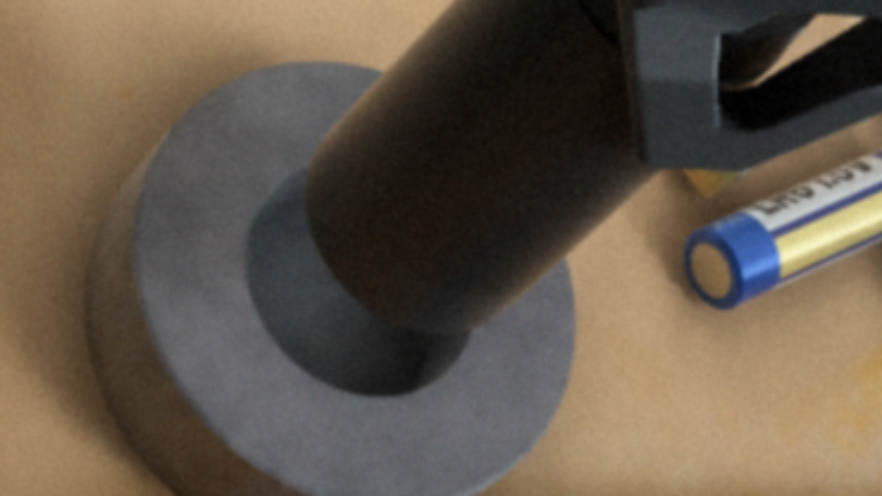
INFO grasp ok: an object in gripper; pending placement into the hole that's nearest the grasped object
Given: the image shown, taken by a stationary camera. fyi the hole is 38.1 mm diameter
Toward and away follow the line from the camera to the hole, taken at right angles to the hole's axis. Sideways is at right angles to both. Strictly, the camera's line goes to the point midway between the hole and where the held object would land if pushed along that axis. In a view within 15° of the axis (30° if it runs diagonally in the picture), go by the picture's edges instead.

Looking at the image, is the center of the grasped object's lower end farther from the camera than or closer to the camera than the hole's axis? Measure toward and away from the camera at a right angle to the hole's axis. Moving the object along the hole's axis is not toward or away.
Closer
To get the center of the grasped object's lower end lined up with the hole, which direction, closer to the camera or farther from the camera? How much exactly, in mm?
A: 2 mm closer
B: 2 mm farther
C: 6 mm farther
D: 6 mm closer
C
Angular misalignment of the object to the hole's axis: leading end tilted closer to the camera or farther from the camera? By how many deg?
1° closer
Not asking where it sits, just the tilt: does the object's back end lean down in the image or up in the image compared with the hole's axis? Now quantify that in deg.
1° up
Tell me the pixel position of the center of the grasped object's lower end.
(418, 219)
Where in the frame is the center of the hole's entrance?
(362, 277)
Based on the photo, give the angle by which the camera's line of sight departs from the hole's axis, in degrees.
33
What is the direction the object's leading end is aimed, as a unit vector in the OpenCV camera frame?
[-0.40, 0.44, 0.80]
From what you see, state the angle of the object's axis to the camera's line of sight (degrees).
36
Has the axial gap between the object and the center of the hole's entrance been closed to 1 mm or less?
No
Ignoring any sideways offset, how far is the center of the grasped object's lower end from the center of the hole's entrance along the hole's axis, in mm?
31 mm
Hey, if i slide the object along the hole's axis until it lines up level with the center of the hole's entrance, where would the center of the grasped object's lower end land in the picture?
(333, 298)
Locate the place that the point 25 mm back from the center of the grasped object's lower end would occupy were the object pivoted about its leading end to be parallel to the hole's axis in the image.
(495, 146)
